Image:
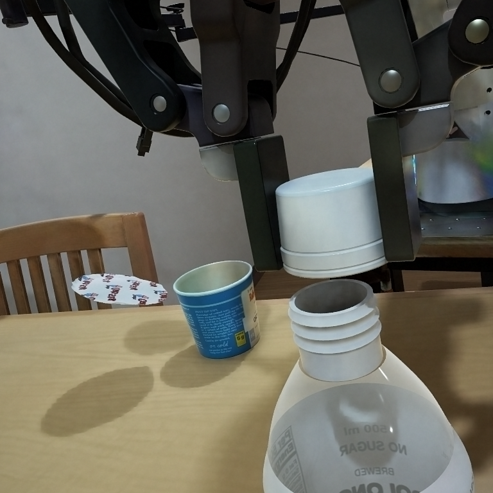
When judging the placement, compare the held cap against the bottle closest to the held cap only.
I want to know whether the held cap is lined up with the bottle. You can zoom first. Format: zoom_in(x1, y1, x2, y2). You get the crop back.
zoom_in(240, 150, 460, 370)
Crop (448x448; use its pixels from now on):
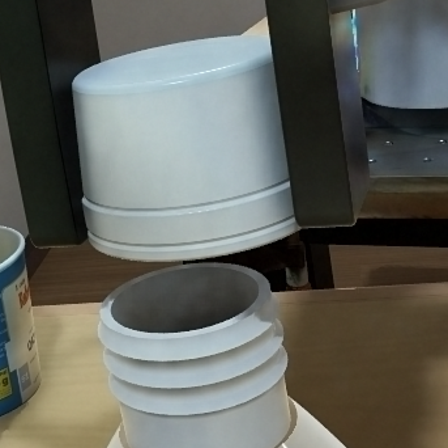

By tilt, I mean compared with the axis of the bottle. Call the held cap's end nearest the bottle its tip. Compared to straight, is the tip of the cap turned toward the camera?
Yes

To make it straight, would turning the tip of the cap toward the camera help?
No

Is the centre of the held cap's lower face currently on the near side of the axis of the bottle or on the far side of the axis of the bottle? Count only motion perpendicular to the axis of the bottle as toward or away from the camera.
Near side

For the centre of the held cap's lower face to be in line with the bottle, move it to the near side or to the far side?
Far side

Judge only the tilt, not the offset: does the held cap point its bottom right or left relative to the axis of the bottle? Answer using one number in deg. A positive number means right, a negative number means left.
-1

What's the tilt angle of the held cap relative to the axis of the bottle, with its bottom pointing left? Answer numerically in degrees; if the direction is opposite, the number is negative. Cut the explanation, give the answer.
+1
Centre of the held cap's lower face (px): (202, 219)
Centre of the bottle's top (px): (183, 298)
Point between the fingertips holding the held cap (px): (200, 219)
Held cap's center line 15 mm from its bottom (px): (185, 117)
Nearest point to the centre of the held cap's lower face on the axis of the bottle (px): (169, 223)
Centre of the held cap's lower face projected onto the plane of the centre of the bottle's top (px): (216, 295)
